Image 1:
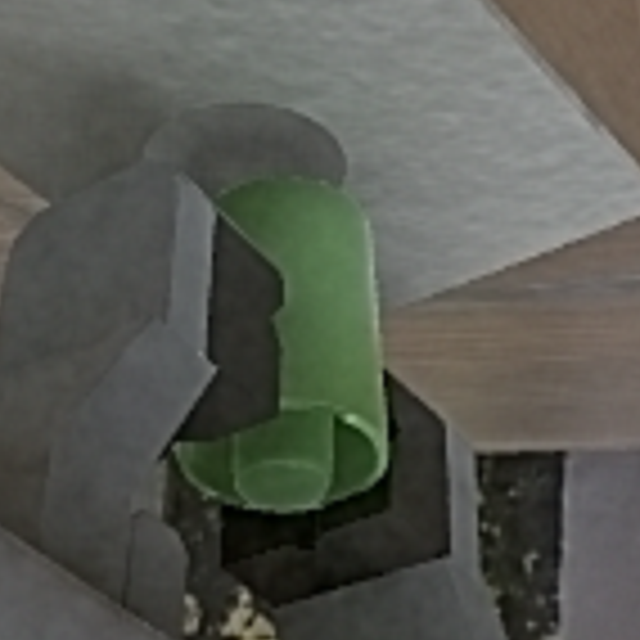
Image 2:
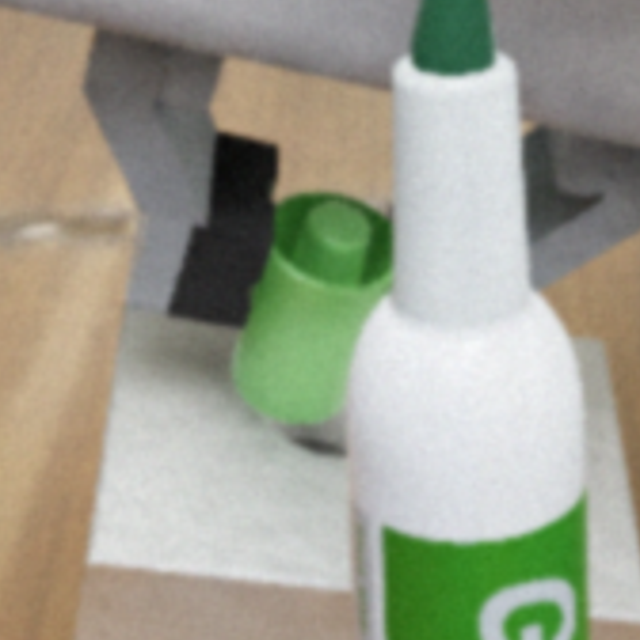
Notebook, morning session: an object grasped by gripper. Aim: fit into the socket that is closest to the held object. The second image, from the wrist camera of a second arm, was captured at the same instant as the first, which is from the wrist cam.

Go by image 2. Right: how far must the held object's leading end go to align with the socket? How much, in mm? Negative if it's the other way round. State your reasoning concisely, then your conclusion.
Leading end at [291, 377], socket at [331, 402]
Gap along the axis ≈ 3.8 mm
Pushed straight in, it lands at [286, 399]
Its miss has a component of 44.8 px left
Scale that way ≈ 7.86 px/mm
Offset = 44.8 / 7.86 = 5.7 mm
Answer: +5.7
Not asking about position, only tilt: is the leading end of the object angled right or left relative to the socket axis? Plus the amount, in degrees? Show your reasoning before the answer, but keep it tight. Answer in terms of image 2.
Leading end at [291, 377]
20 mm back along its center line: [327, 264]
If it were straight, that would be at [318, 258]
The difference has a component of 10.2 px right
At about 8.34 px/mm, that's 10.2 / 8.34 = 1.2 mm
Its back end leans asin(1.2 / 20) = 3° that way, so its leading end points left
Answer: Left, 3°
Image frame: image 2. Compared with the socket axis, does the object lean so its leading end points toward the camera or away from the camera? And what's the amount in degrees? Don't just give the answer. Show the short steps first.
If it were straight, the object would be seen about 46° from end-on
It's seen about 44° from end-on
Its back end leans 46 - 44 = 2° toward the camera, so its leading end points away from the camera
Answer: Away, 2°
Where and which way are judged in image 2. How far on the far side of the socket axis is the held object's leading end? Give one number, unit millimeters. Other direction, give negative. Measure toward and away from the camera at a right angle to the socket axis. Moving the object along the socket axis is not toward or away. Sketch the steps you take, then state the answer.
Image 2: leading end at [291, 377], socket at [331, 402]
Image 1: leading end at [284, 231], socket at [244, 167]
Let g be the gap along the axis, d the offset away from image 2's camera, and s the offset to the right in image 2
s ≈ -5.7 mm
In image 2 it looks 1.8 mm out along the axis: 0.72 g + 0.7 d + 0.01 s = 1.8
In image 1 it looks 3.8 mm across the axis (right is positive): -0.88 d - 0.48 s = 3.8
Solving: g = 3.8 mm, d = -1.2 mm
Answer: -1.2
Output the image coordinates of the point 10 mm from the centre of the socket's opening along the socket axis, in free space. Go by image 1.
[241, 259]
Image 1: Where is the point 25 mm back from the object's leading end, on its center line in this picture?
[282, 468]
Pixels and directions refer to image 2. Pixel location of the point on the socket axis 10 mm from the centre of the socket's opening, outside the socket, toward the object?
[345, 346]
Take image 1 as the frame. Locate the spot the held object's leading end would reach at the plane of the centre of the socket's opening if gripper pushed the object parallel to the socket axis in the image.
[284, 197]
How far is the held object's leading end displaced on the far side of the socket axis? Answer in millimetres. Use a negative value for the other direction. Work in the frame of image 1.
+4.5
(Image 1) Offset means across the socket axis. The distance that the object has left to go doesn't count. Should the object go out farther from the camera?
No
